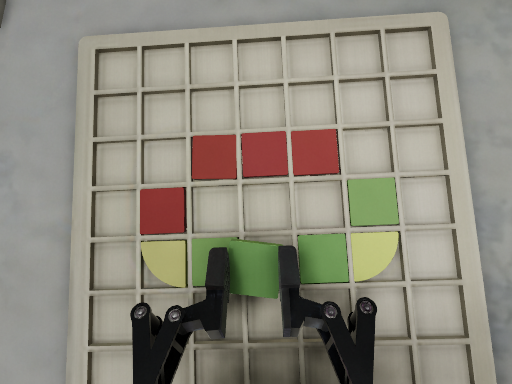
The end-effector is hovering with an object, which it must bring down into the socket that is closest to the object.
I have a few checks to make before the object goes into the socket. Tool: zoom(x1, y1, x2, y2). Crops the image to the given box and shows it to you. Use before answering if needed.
zoom(190, 190, 320, 320)
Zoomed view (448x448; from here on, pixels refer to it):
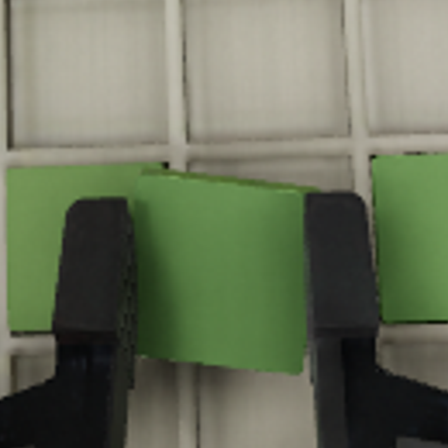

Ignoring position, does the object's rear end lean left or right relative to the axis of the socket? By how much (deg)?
Unclear from this view: somewhere between 28.0° left and 6.0° right. I'd look again from closer, or from another side.

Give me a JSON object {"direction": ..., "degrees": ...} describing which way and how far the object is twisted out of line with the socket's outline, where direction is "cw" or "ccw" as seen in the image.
{"direction": "cw", "degrees": 9.2}

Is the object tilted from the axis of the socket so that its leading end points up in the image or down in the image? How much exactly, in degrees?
Hard to tell from this view: probably between 26.0° up and 7.0° down. I'd look again from closer, or from another side.

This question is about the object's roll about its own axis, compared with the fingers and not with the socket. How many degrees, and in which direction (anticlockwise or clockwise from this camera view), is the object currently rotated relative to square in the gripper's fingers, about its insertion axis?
8.6°, clockwise

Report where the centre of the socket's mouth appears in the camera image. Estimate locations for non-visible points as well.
[272, 242]

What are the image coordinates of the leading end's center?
[221, 265]

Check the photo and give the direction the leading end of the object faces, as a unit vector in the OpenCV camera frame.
[0.03, -0.09, 1.00]

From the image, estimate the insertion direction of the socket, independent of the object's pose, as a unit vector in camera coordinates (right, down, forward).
[0.05, 0.11, 0.99]

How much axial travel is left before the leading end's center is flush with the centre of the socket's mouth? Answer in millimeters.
Unclear when looking along the axis: roughly 16 to 32 mm. A side view would settle it.

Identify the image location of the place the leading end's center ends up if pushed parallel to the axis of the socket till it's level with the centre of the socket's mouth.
[227, 247]
